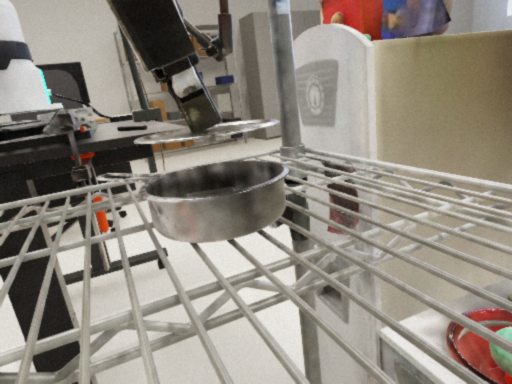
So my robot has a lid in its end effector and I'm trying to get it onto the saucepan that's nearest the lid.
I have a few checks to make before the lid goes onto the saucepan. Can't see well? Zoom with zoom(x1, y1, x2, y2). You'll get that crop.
zoom(20, 30, 330, 340)
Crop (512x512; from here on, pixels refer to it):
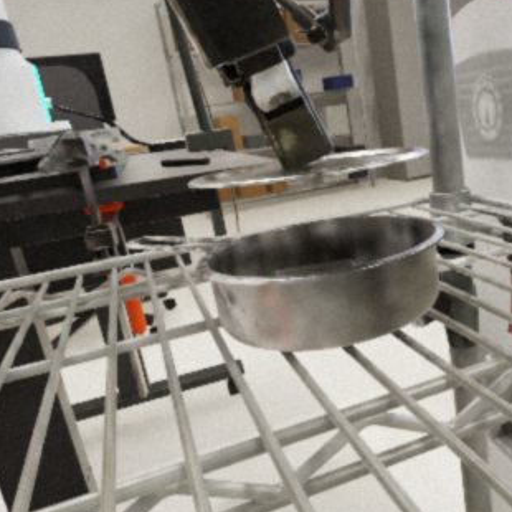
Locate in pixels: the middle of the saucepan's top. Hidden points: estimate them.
(322, 240)
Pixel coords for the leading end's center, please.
(311, 169)
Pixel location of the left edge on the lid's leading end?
(190, 187)
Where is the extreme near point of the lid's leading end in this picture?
(313, 181)
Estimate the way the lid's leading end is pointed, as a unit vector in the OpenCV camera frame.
[0.13, 0.96, 0.26]
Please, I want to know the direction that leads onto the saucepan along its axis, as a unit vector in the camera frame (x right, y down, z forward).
[0.12, 0.95, 0.28]
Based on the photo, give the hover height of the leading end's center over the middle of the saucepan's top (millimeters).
27.0 mm
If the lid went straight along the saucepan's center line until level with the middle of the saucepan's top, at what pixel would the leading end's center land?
(321, 231)
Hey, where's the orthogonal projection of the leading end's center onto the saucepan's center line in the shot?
(311, 174)
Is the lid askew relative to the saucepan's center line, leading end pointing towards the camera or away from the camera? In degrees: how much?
towards, 1°
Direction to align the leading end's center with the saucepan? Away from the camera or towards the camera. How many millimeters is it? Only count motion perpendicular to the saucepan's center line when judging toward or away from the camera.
Hard to tell from this view: probably between 24.0 mm towards and 11.0 mm towards. A closer look or another angle would help.
